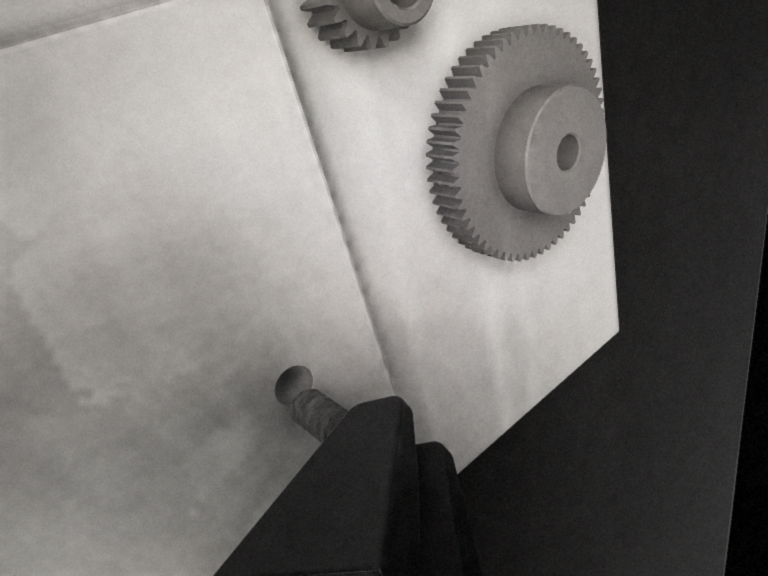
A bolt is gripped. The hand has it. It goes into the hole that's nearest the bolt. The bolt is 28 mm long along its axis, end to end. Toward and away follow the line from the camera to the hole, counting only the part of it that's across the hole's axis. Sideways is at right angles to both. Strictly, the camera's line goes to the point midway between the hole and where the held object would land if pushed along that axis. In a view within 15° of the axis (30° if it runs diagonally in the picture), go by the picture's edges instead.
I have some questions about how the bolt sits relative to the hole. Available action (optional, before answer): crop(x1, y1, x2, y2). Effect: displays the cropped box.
crop(250, 360, 360, 470)
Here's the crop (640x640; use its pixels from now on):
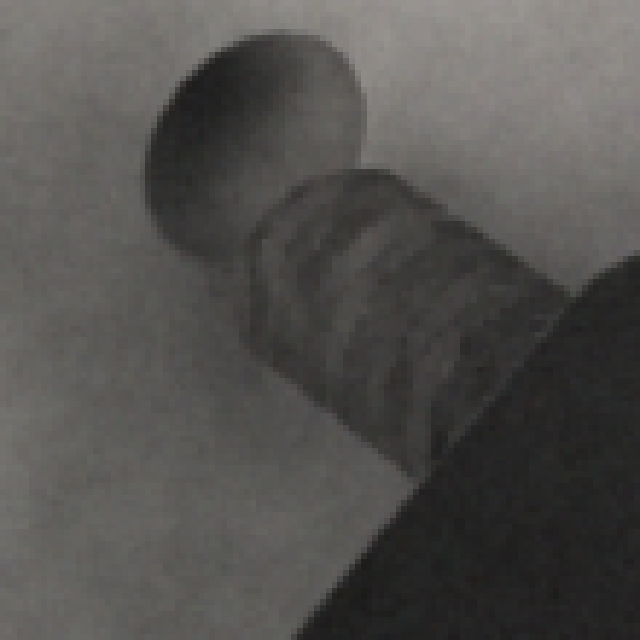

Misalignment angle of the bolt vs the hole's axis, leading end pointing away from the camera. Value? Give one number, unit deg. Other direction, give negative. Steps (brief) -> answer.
If it were straight, the bolt would be seen about 40° from end-on
It's seen about 41° from end-on
Its rear end leans 41 - 40 = 1° further from the camera, so its leading end points nearer to the camera
So: -1

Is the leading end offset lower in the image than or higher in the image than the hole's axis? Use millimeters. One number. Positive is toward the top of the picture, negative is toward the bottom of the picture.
-1.6

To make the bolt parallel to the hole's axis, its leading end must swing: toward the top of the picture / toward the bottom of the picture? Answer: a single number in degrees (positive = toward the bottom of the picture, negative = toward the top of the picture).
-3

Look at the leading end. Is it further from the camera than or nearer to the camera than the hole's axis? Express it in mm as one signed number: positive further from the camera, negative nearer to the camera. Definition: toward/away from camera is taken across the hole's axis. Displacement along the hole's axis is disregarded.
+3.3

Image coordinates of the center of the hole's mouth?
(260, 150)

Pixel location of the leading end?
(328, 265)

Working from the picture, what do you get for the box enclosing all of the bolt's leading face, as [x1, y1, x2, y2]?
[231, 161, 420, 370]

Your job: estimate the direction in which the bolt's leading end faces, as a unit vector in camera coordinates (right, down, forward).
[-0.63, -0.23, 0.74]

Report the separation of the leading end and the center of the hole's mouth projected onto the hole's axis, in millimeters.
3.3 mm

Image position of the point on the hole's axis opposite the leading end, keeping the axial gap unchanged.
(303, 185)

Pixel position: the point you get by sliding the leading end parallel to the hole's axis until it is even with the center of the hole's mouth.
(284, 229)
